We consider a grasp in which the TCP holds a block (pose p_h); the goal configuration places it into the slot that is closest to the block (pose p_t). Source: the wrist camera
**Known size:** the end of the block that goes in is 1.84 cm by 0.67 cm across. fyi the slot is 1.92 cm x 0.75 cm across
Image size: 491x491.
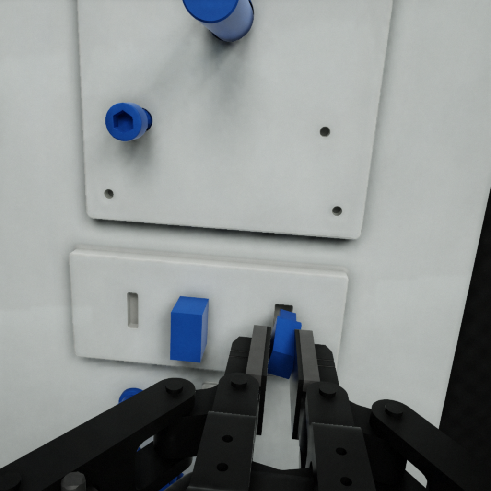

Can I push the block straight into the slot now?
No. Roll the block 14 degrees counterclockwise, as seen from its rear end. Then slide it straight in.
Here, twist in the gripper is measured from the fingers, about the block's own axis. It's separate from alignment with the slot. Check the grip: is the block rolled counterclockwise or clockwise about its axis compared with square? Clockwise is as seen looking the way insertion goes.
clockwise
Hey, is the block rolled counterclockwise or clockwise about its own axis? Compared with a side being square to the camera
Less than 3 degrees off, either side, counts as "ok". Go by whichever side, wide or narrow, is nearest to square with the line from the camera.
clockwise
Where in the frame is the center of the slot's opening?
[282, 326]
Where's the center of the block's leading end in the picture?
[281, 330]
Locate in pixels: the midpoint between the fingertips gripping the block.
[280, 359]
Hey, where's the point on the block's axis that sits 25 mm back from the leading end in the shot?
[280, 363]
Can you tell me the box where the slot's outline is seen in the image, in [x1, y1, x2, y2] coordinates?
[272, 304, 292, 347]
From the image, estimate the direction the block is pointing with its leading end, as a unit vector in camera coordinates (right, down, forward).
[0.08, -0.32, 0.94]
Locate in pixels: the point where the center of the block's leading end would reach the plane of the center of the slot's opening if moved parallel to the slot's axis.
[281, 326]
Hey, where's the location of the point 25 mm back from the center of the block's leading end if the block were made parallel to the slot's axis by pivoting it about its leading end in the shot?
[280, 362]
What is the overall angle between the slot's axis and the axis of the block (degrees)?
2 degrees
